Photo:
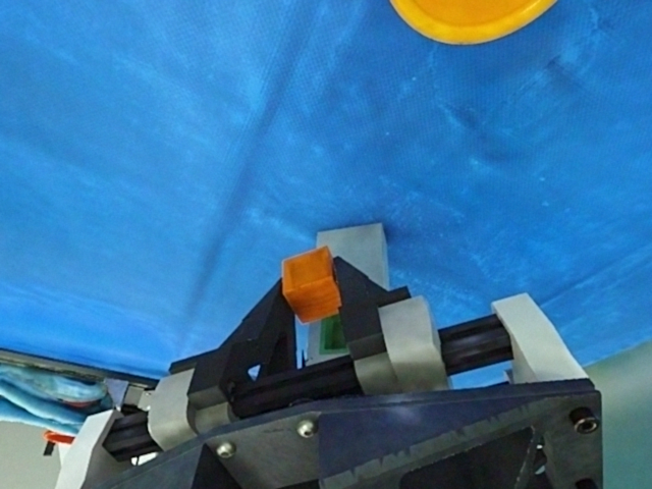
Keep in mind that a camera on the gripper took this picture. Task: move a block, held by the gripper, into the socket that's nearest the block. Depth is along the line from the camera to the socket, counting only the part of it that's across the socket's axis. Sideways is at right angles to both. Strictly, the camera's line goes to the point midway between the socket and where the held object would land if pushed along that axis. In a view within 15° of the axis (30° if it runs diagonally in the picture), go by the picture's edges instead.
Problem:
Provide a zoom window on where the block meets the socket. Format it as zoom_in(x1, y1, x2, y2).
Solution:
zoom_in(280, 260, 410, 390)
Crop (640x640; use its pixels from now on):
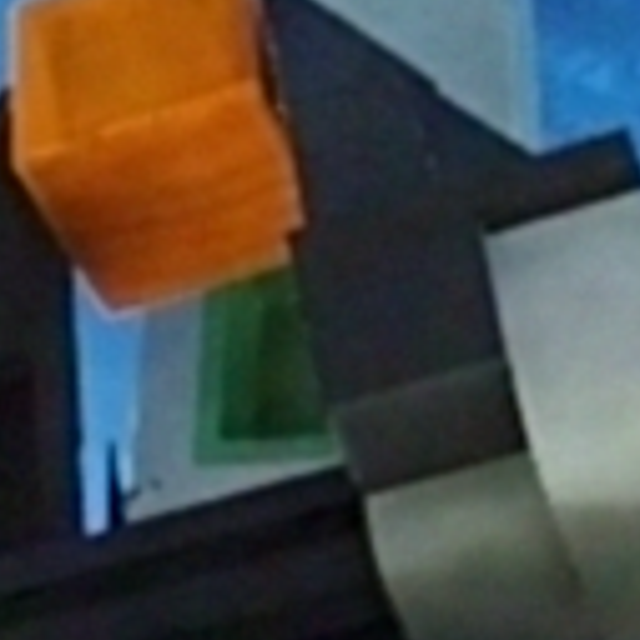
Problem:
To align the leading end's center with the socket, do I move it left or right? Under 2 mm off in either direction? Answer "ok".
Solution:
Right
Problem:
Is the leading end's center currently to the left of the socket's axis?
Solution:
Yes
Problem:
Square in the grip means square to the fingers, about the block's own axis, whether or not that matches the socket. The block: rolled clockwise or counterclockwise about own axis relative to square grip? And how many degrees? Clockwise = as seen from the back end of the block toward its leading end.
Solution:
1° counterclockwise
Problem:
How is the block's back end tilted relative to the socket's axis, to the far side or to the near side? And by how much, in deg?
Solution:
10° to the far side
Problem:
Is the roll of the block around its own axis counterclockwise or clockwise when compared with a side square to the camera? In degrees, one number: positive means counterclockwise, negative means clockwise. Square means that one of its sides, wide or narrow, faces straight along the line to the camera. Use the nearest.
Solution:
-14
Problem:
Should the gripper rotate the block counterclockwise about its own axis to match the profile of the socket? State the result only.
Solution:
No
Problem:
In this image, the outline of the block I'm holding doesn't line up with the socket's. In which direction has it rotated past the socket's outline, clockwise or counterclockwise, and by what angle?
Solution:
Counterclockwise, 12°.
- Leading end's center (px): (211, 199)
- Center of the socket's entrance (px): (329, 333)
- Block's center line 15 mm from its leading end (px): (162, 105)
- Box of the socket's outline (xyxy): [217, 229, 440, 442]
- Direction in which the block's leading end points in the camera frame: [0.33, 0.74, 0.59]
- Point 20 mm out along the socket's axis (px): (288, 248)
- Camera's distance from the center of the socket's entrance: 23.4 cm
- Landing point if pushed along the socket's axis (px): (288, 346)
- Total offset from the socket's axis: 5.2 mm
